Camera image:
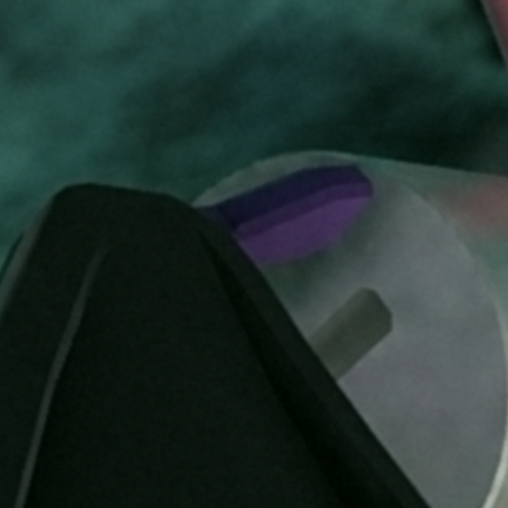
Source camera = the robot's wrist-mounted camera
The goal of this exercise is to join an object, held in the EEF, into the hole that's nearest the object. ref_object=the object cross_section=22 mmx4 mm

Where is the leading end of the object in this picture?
[298, 262]
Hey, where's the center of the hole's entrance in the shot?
[300, 380]
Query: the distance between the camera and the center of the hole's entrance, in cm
13.1 cm
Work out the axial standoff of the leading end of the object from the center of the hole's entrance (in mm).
3.4 mm
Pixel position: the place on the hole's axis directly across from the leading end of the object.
[279, 382]
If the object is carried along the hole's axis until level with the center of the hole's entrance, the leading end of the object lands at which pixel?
[318, 262]
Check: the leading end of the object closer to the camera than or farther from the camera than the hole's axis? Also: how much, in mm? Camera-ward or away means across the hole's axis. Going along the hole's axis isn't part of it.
Closer, 2.6 mm
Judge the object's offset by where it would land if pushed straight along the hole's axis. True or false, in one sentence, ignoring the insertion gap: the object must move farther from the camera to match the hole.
True, it must move farther from the camera.
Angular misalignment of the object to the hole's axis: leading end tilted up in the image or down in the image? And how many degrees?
Up, 6°
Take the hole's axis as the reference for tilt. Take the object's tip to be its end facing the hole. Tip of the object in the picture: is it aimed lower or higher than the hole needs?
higher
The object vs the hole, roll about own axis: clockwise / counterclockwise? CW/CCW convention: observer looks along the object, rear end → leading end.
Counterclockwise
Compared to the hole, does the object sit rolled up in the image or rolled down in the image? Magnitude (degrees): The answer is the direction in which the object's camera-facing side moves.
Up, 5°
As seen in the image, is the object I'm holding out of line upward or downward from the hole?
upward
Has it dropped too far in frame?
No
